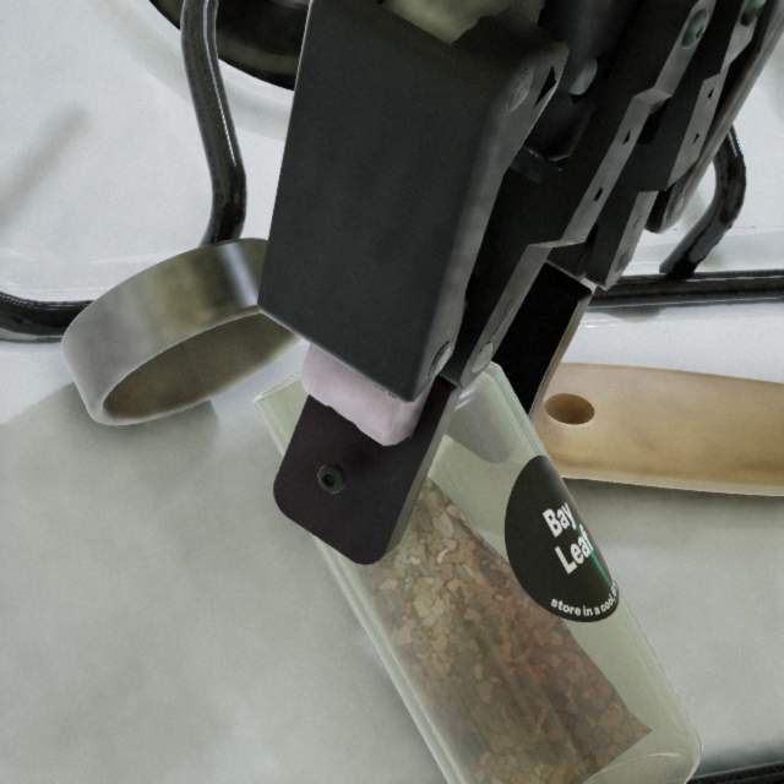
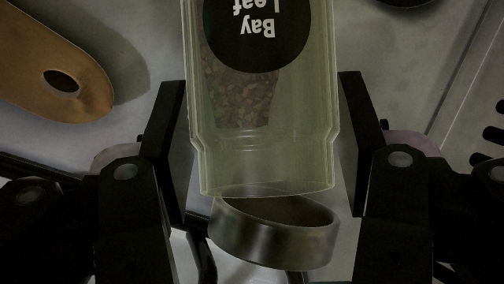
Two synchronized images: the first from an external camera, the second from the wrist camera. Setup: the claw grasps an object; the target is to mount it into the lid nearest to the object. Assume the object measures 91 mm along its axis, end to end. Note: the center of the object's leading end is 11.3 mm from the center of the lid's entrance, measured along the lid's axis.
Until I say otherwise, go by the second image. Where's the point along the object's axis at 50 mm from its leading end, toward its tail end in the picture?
x=256, y=11
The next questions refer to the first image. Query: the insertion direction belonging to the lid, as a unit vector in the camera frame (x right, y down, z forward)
[-0.44, -0.87, 0.23]
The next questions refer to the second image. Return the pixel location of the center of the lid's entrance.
x=277, y=204
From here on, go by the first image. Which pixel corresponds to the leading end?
x=349, y=347
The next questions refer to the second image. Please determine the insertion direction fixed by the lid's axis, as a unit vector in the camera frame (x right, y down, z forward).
[-0.20, 0.97, 0.17]
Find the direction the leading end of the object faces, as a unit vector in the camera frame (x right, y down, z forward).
[0.06, 1.00, 0.02]
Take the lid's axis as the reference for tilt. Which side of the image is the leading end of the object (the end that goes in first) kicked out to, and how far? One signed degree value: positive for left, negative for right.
-15.6°
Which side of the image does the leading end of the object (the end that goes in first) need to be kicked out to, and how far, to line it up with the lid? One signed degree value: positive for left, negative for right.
15.6°
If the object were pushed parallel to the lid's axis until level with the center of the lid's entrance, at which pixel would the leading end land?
x=259, y=226
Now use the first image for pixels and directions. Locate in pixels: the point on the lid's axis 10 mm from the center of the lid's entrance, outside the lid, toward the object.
x=227, y=416
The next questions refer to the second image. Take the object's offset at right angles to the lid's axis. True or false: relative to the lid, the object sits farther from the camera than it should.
False
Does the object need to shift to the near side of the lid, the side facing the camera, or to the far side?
far
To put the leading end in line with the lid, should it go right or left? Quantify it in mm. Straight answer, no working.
right, 4.2 mm
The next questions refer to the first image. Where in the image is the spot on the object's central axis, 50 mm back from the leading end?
x=488, y=600
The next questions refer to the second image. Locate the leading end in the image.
x=267, y=188
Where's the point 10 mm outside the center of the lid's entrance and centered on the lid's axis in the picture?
x=284, y=176
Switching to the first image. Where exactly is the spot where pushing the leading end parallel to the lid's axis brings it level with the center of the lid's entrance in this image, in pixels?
x=320, y=290
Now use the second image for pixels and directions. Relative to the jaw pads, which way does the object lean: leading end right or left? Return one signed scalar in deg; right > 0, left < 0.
+0.9
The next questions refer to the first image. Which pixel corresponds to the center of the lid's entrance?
x=204, y=367
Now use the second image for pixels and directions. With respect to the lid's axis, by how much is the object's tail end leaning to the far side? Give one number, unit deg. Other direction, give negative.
+7.3
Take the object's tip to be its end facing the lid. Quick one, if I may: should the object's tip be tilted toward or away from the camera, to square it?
Away
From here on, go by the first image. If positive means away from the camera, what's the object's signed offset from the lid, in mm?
-11.1 mm
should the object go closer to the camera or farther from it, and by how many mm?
farther from the camera, 11.1 mm
